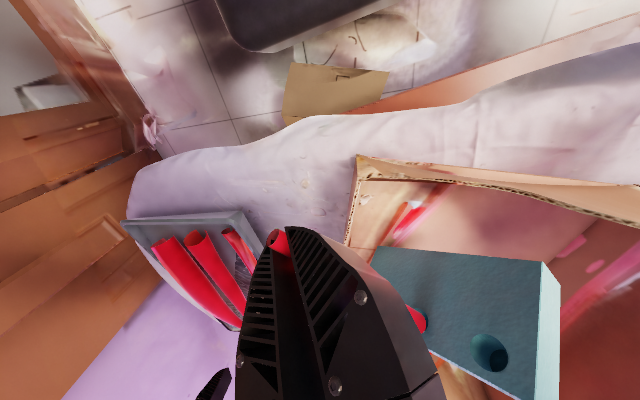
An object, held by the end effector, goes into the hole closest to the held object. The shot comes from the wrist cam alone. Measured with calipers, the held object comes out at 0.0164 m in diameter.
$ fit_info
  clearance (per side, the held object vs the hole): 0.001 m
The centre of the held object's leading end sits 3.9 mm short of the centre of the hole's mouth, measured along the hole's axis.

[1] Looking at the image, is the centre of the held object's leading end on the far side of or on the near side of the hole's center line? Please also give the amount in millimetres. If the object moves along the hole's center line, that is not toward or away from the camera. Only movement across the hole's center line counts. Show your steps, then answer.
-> Leading end at [414, 322], hole at [416, 320]
Gap along the axis ≈ 3.9 mm
Pushed straight in, it lands at [417, 324]
Its miss has a component of 2.8 px to the near side
Scale that way ≈ 1.33 px/mm
Offset = 2.8 / 1.33 = 2.1 mm
=> 2.1 mm to the near side

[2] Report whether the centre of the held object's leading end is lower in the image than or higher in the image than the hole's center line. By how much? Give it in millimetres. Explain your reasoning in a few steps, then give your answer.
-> Leading end at [414, 322], hole at [416, 320]
Gap along the axis ≈ 3.9 mm
Pushed straight in, it lands at [417, 324]
Its miss has a component of 2.7 px toward the bottom of the picture
Scale that way ≈ 1.34 px/mm
Offset = 2.7 / 1.34 = 2.0 mm
=> 2.0 mm lower

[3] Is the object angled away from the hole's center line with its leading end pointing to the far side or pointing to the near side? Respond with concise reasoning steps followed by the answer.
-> Leading end at [414, 322]
50 mm back along its center line: [378, 300]
If it were straight, that would be at [372, 293]
The difference has a component of 8.2 px to the near side
At about 1.2 px/mm, that's 8.2 / 1.2 = 6.8 mm
Its rear end leans asin(6.8 / 50) = 8° that way, so its leading end points to the far side
=> far side

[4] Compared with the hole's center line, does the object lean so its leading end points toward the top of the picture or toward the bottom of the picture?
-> up
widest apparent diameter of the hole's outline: 26 px
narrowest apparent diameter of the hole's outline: 22 px
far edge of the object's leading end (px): [405, 316]
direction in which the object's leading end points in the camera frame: [0.69, 0.57, 0.45]
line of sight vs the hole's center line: 34°
